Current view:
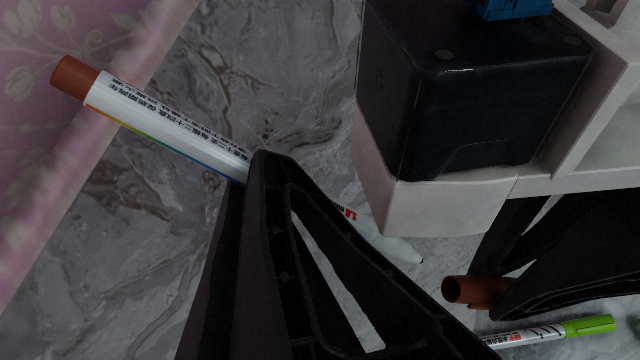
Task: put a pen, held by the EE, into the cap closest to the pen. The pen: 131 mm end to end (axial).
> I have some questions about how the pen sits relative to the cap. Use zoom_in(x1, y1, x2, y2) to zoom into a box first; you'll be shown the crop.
zoom_in(340, 190, 490, 340)
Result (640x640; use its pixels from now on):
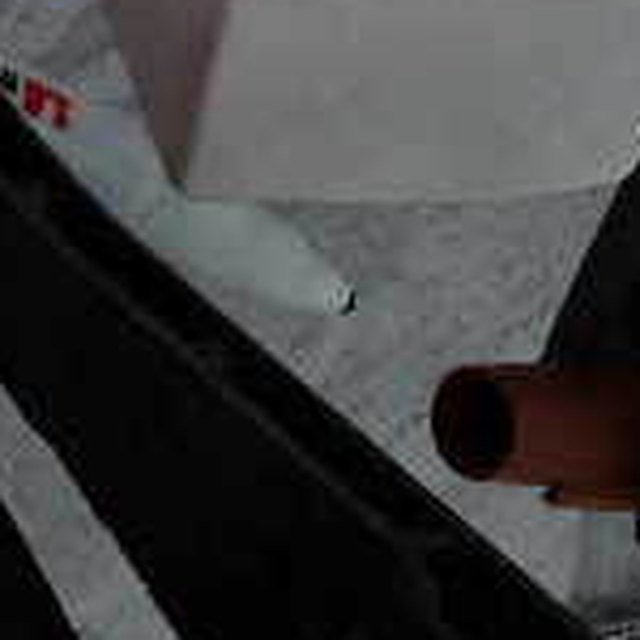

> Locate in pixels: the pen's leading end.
x=351, y=306

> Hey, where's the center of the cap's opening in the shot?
x=471, y=422

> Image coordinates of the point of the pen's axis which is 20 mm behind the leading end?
x=200, y=226

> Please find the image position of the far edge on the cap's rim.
x=434, y=419

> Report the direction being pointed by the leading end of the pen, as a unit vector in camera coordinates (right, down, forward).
[0.77, 0.44, 0.47]

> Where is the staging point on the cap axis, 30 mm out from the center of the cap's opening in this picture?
x=219, y=414

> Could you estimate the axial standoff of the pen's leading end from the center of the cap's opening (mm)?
16

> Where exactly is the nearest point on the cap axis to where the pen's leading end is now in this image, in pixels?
x=340, y=418

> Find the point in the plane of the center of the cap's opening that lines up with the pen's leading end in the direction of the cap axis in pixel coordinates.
x=481, y=315

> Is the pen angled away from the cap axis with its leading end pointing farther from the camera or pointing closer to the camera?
farther

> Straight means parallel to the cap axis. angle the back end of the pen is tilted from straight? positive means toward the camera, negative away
+7°

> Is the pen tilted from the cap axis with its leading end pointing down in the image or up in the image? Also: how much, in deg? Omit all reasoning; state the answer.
16 deg down
